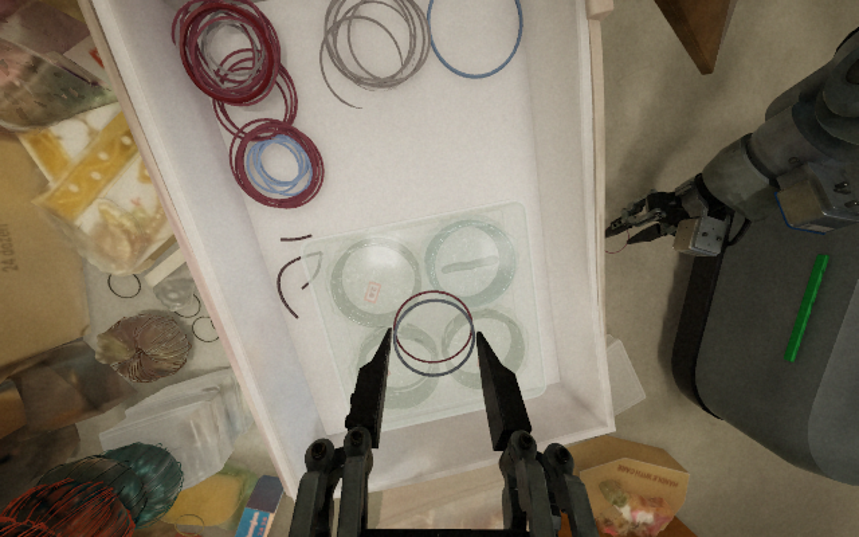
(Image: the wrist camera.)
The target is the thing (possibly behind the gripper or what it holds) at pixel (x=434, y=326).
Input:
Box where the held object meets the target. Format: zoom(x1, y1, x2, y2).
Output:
zoom(170, 77, 630, 537)
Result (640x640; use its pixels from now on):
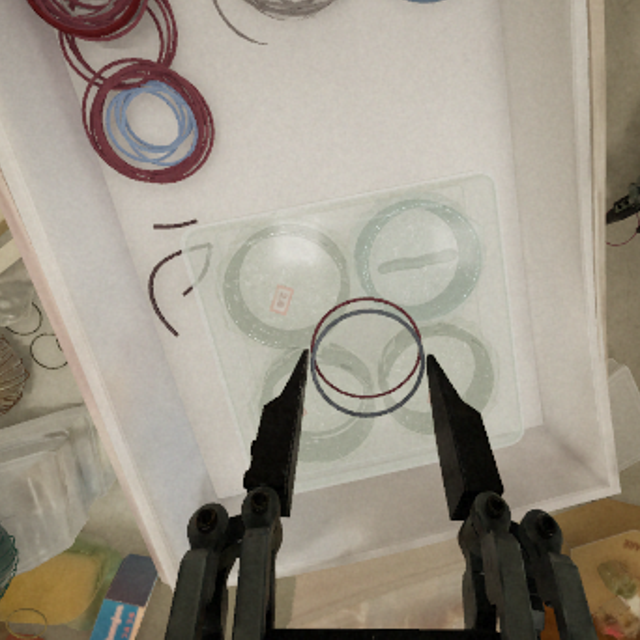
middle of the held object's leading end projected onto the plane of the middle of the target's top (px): (364, 346)
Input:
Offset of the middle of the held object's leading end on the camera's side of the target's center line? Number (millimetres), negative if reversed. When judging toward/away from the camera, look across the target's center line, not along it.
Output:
1
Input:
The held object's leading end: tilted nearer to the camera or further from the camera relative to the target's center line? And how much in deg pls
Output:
3° further
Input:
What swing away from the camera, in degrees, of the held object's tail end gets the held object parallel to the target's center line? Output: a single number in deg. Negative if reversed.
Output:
3
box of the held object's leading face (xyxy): [311, 308, 423, 415]
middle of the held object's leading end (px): (368, 363)
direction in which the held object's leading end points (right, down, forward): [-0.05, -0.15, 0.99]
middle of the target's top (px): (367, 347)
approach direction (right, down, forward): [-0.07, -0.20, 0.98]
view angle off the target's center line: 24°
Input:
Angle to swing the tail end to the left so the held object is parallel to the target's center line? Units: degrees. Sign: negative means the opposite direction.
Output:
-1
